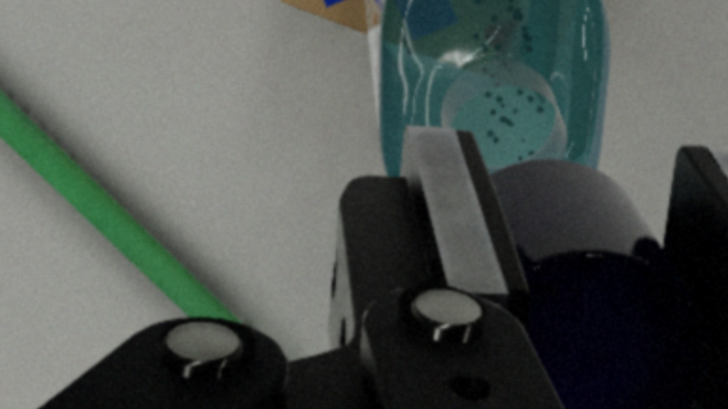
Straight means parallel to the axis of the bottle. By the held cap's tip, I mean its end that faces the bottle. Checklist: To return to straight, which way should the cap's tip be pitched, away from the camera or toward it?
The tip should be pitched 1.9° toward the camera.
